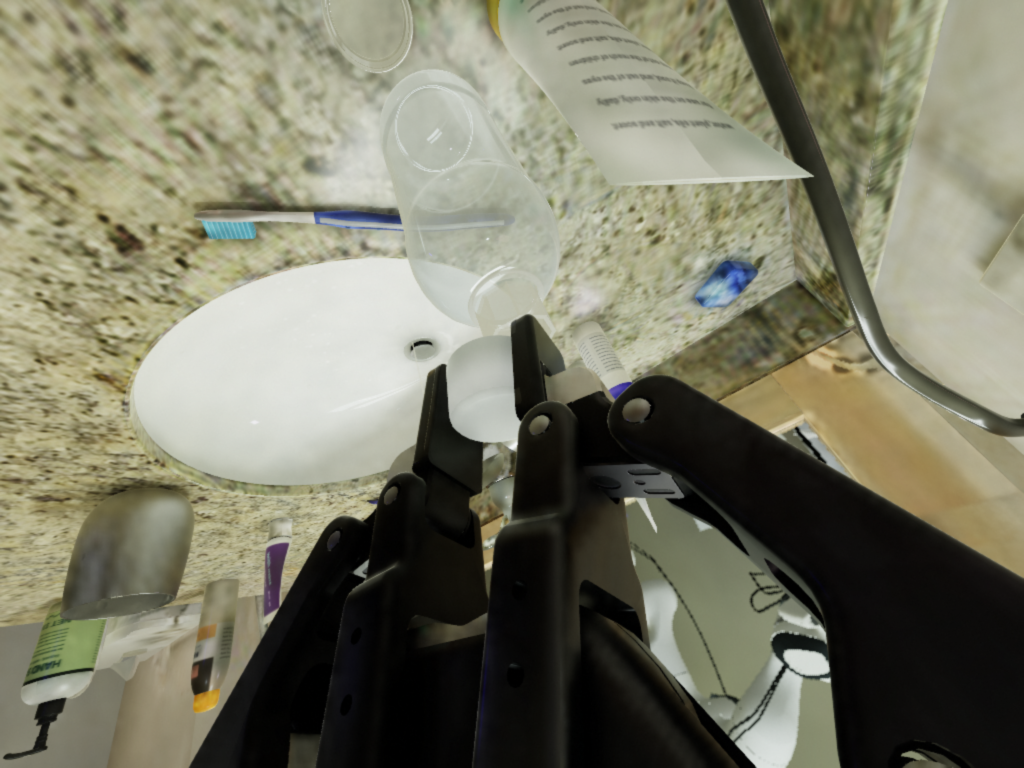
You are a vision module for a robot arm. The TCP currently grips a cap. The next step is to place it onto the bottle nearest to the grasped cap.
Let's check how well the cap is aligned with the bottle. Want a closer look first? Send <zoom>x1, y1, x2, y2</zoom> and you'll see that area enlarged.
<zoom>350, 260, 570, 480</zoom>
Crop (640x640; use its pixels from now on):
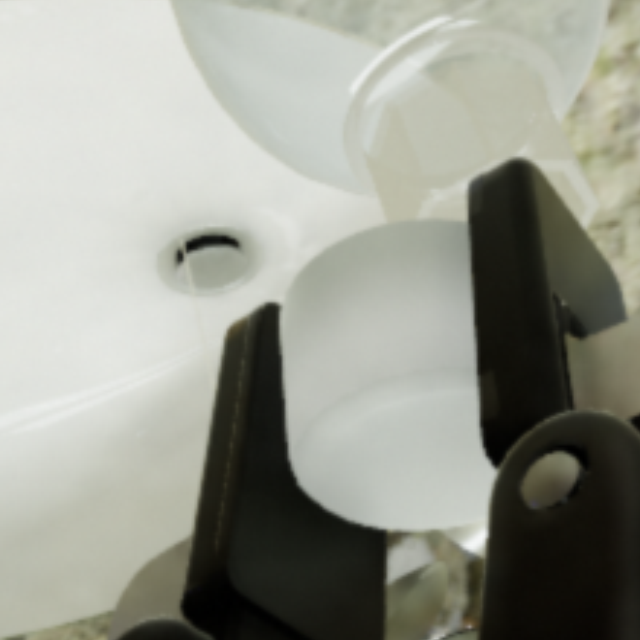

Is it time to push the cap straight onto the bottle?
Not yet. Swing the cap's rear end 7 degrees to the right and 6 degrees further from the camera, pivoting on its leading end. Move the cap 12 mm to the right and 3 mm further from the camera. Then guide it straight on.
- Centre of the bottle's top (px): x=501, y=233
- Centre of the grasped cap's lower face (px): x=416, y=315
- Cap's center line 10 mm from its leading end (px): x=427, y=389
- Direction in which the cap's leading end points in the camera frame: [-0.14, -0.78, 0.61]
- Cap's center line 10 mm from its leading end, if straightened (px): x=441, y=391
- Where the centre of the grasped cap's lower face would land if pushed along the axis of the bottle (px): x=396, y=252
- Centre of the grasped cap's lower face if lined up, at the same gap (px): x=525, y=293
